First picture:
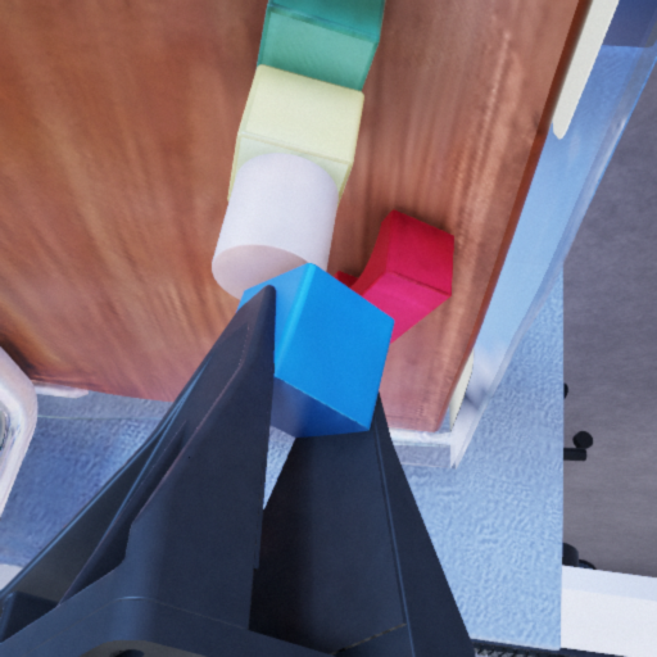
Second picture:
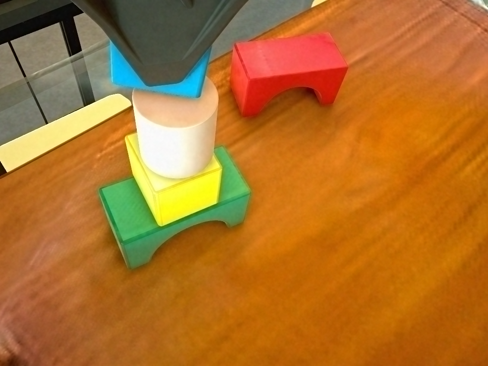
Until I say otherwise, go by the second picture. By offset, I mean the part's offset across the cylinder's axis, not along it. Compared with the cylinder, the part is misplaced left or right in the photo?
Left
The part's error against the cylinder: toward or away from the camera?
Away
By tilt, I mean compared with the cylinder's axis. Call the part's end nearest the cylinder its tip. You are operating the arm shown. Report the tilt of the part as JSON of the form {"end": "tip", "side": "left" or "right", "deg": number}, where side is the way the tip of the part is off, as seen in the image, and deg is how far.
{"end": "tip", "side": "left", "deg": 7}
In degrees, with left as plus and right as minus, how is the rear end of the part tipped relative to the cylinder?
-7°
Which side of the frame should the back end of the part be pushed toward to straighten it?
Left
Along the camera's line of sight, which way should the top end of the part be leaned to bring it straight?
Away from the camera
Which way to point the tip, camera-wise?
Toward the camera.
